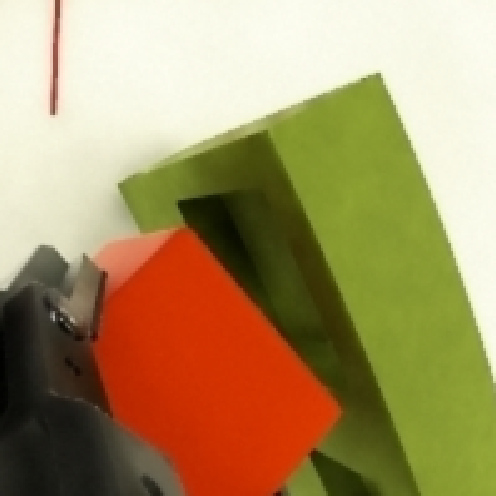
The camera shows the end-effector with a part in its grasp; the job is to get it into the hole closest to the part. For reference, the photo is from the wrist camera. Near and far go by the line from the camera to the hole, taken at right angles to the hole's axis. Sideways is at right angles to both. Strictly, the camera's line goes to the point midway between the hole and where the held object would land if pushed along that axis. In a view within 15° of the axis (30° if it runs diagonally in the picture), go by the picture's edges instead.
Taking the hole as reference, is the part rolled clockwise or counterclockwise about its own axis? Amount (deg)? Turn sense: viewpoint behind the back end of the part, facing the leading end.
1° counterclockwise

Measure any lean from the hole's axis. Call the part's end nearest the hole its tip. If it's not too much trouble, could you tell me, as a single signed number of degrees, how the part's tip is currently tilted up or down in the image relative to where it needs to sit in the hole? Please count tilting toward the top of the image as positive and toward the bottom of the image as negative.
+14°

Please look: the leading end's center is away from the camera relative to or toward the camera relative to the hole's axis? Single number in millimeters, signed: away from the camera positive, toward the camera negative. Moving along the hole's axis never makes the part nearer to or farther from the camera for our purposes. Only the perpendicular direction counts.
-11.4

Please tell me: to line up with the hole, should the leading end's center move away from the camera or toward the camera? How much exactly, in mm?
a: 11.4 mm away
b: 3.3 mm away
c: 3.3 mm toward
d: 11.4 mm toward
a

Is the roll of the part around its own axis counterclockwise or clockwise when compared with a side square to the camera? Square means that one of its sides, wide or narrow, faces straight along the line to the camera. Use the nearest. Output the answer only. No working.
clockwise

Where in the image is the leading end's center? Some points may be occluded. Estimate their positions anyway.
(217, 316)

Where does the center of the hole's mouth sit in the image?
(255, 288)

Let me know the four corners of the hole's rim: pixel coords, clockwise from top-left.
(174, 201), (260, 186), (354, 396), (251, 356)

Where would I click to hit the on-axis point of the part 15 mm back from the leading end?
(169, 366)

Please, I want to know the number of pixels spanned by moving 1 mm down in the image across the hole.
4.1

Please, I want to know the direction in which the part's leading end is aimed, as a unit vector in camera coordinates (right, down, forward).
[0.69, -0.65, 0.33]

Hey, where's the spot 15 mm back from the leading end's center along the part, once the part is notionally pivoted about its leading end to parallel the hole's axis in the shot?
(159, 352)

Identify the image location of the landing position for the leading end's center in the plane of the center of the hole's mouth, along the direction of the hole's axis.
(272, 281)
